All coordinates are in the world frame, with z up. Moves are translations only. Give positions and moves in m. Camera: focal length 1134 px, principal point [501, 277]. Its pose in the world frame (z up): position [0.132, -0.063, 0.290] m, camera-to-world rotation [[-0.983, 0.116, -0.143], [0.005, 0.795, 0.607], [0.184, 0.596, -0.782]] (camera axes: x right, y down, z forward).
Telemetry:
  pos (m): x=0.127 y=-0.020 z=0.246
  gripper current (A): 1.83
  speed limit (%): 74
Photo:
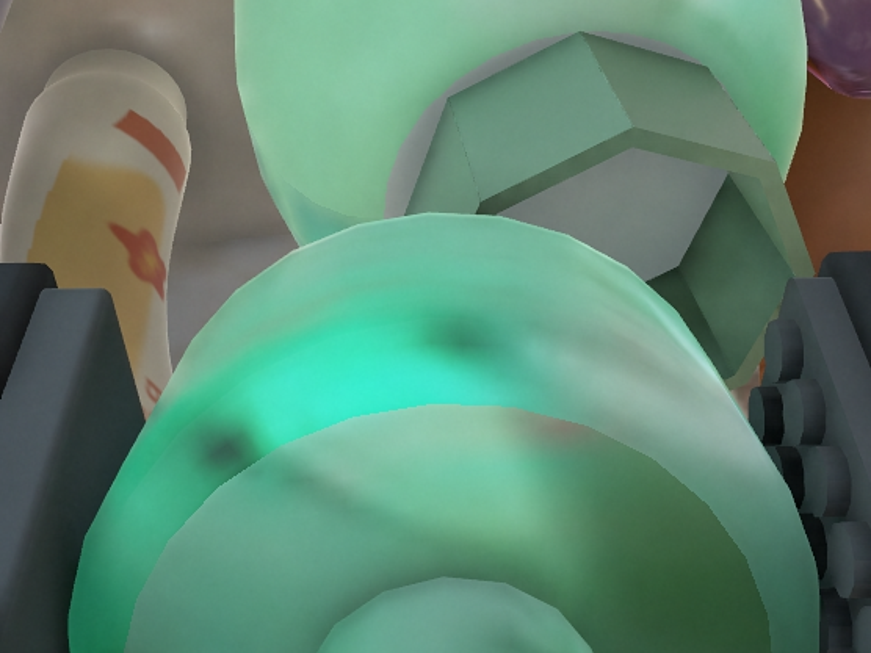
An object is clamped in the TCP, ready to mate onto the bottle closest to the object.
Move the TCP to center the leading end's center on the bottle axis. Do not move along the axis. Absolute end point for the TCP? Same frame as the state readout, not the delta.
x=0.112 y=-0.019 z=0.246
